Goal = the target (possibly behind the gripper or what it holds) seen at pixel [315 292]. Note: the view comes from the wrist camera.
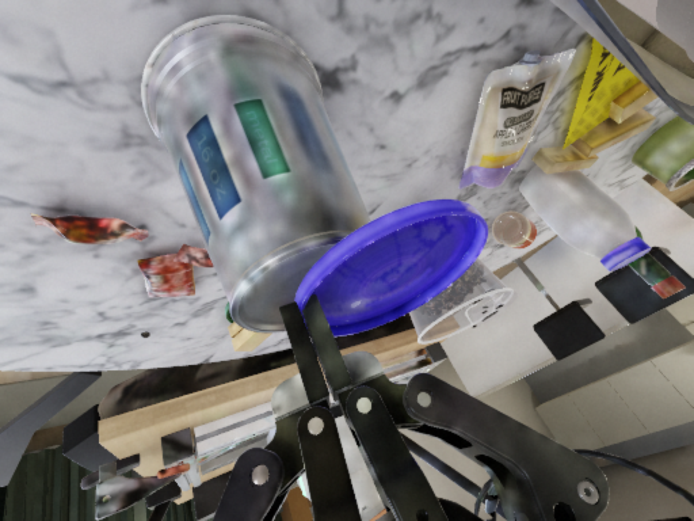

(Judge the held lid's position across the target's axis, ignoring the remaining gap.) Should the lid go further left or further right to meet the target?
left
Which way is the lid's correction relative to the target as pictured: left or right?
Left
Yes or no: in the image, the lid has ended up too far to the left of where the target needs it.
No
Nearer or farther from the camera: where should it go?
nearer
